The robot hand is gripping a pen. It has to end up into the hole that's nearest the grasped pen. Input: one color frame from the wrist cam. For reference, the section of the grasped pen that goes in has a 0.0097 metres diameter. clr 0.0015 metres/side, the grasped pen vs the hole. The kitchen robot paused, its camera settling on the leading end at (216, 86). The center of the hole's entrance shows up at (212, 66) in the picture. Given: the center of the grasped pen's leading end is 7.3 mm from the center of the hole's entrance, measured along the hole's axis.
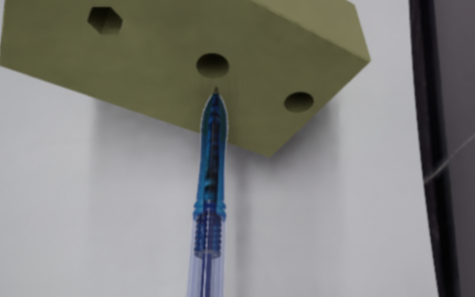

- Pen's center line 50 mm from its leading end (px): (210, 200)
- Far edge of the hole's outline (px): (212, 78)
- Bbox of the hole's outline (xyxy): [196, 53, 229, 78]
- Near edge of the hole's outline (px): (213, 53)
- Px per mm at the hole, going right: 2.6
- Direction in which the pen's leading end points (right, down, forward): [0.00, -0.82, 0.57]
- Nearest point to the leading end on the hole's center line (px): (212, 79)
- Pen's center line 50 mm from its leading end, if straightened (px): (211, 199)
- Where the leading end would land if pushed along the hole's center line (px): (217, 73)
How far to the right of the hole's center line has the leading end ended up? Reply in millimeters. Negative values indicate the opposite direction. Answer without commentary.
1.8
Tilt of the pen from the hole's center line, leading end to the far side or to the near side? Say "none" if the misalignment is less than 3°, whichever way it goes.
none
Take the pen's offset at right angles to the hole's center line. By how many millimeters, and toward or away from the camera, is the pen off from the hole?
3.7 mm away from the camera.
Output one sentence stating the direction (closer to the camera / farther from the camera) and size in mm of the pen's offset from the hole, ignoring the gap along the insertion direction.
The pen is 3.7 mm farther from the camera.
